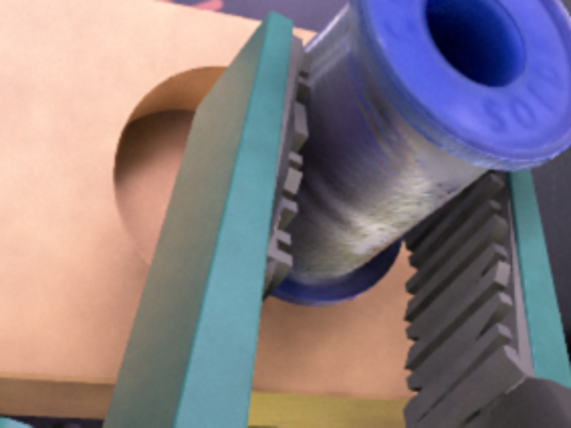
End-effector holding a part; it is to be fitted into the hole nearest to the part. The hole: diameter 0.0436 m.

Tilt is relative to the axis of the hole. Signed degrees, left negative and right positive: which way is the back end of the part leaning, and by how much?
+3.7°

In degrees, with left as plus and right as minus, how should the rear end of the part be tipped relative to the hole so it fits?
+3.7°

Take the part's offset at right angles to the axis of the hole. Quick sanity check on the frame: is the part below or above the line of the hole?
Below

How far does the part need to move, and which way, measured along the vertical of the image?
6.7 mm toward the top

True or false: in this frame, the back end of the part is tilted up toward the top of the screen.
True
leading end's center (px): (299,190)
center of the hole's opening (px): (231,178)
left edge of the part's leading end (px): (192,166)
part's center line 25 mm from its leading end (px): (376,120)
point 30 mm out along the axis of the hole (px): (300,118)
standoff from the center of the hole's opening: 17.0 mm
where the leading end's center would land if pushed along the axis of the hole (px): (260,220)
